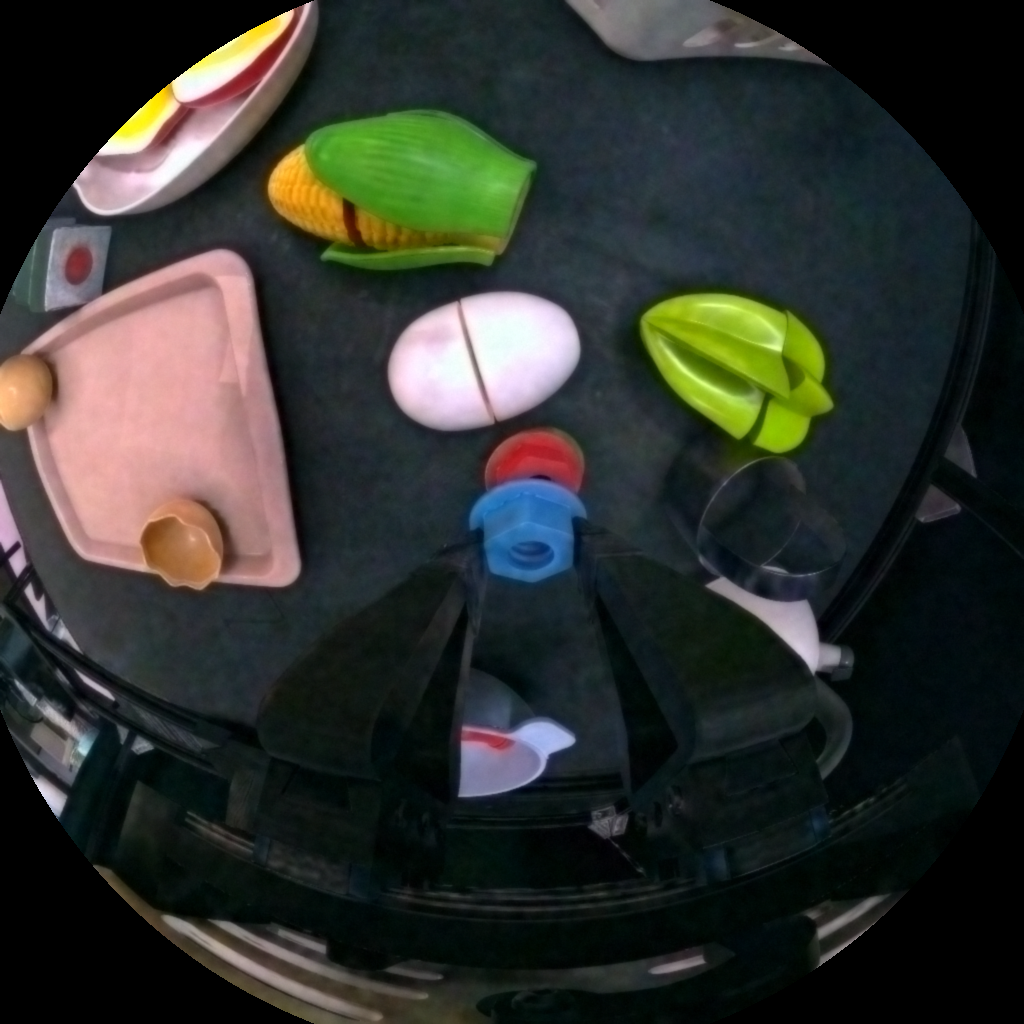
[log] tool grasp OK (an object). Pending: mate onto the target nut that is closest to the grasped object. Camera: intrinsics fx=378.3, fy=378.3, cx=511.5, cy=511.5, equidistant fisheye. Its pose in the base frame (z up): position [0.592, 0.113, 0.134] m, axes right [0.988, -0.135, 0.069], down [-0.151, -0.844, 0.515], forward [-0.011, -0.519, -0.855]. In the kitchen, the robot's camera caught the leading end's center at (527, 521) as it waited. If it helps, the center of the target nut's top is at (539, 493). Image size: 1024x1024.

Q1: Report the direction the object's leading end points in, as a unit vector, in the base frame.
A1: [0.08, 0.24, -0.97]

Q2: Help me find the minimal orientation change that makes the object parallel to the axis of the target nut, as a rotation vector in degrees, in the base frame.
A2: [-14, 5, 0]

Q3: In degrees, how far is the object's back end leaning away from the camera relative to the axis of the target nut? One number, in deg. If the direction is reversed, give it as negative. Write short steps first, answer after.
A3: If it were straight, the object would be seen about 33° from end-on
It's seen about 47° from end-on
Its back end leans 47 - 33 = 14° further from the camera, so its leading end points nearer to the camera
Answer: 14

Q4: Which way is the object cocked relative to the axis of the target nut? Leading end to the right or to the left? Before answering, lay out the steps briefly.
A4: Leading end at (527, 521)
10 mm back along its center line: (529, 547)
If it were straight, that would be at (531, 540)
The difference has a component of 3.8 px to the left
At about 3.64 px/mm, that's 3.8 / 3.64 = 1.0 mm
Its back end leans asin(1.0 / 10) = 6° that way, so its leading end points to the right
Answer: Right

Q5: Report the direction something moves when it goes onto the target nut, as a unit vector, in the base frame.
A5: [0.00, 0.00, -1.00]

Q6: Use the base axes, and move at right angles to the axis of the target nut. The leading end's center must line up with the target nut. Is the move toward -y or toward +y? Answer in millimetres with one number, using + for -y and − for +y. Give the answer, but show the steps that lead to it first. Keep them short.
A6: Move to the right ≈ 5.3 mm, along [1.00, 0.09, 0.00]
Move further from the camera ≈ -1.1 mm, along [0.09, -1.00, 0.00]
y: 5.3 × 0.09 + -1.1 × -1.0 = 1.6 mm
Answer: -1.6

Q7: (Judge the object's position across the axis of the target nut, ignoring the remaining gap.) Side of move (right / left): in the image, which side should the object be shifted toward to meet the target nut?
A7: Right

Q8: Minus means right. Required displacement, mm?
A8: -5.3 mm

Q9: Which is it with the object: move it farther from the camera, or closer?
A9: Move it closer to the camera, 1.1 mm.

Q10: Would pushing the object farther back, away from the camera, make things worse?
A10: Yes
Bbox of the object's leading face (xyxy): [469, 476, 585, 556]
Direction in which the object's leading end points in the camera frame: [-0.02, -0.72, 0.70]
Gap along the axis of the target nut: 12.4 mm
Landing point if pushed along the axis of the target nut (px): (523, 500)
